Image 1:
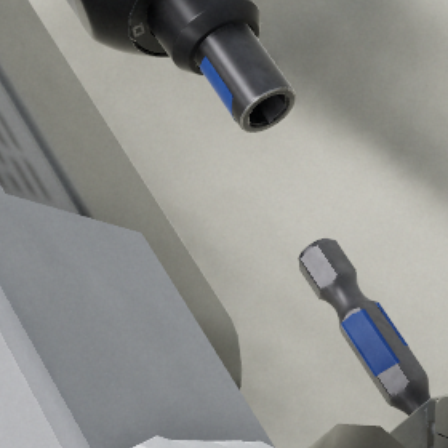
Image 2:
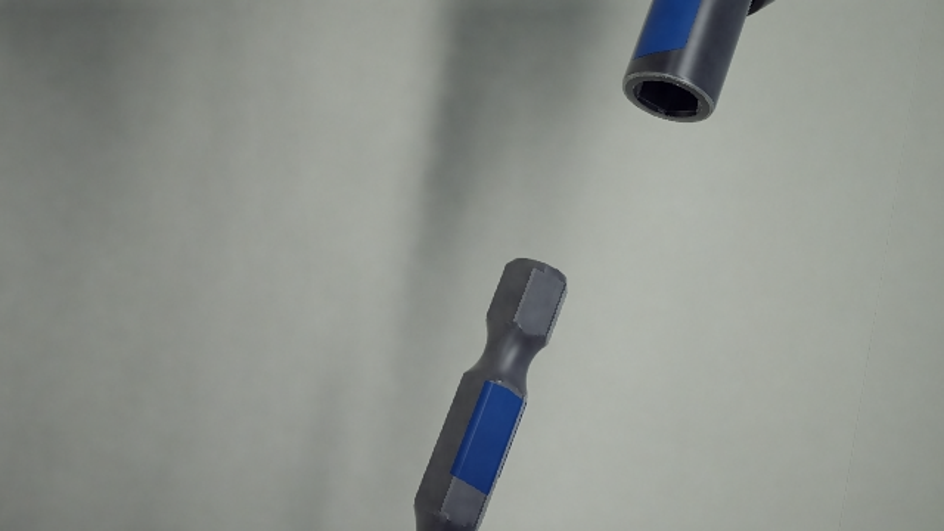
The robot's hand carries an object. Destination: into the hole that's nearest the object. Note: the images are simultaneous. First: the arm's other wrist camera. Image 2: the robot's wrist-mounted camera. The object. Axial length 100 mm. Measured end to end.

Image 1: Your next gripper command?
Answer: Shift the object 6 mm right and 2 mm closer to the camera. Then guide it straight in.
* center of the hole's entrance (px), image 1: (268, 111)
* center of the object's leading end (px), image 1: (313, 249)
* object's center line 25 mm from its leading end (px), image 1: (405, 386)
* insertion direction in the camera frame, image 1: [-0.53, -0.72, 0.45]
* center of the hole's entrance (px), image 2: (666, 99)
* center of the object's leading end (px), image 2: (540, 268)
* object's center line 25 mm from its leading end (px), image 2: (449, 508)
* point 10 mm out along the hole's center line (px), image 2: (637, 182)
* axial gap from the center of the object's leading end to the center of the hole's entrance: 23 mm
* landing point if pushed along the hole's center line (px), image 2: (613, 72)
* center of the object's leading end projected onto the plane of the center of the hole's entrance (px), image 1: (239, 138)
